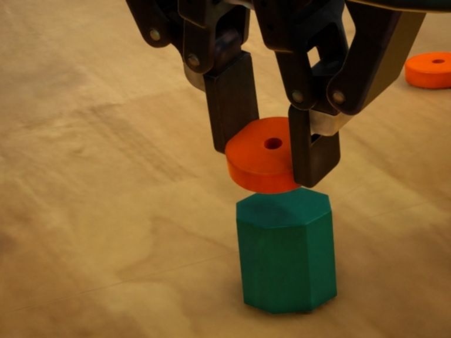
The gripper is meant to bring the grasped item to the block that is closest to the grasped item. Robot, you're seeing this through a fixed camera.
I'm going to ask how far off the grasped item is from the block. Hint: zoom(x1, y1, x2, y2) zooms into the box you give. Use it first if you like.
zoom(190, 110, 380, 300)
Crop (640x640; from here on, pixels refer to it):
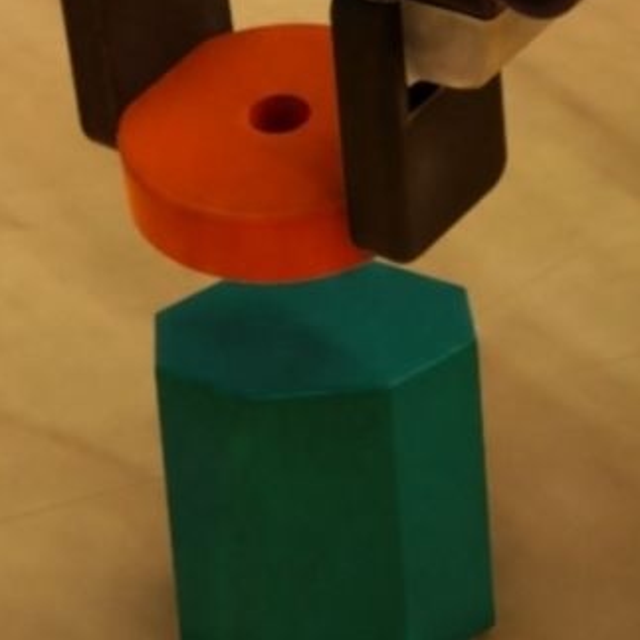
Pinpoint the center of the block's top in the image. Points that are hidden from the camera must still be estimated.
[313, 324]
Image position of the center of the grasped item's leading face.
[286, 184]
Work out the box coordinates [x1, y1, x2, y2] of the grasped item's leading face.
[127, 87, 446, 286]
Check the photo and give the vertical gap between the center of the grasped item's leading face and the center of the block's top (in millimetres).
17.6 mm
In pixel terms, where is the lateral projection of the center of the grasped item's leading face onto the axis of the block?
[302, 185]
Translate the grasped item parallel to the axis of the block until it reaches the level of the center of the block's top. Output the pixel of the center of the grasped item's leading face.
[298, 323]
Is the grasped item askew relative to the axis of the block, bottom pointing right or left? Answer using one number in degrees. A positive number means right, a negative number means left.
2
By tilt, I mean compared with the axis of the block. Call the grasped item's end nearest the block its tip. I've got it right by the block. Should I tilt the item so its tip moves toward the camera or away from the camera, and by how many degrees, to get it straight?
Tip toward the camera, 16°
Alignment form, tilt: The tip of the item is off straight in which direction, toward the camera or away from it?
The tip is off straight by 16° away from the camera.
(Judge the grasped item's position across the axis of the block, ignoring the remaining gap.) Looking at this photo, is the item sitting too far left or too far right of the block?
It's sitting too far left.
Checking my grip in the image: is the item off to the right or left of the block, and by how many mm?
Left, 1.8 mm
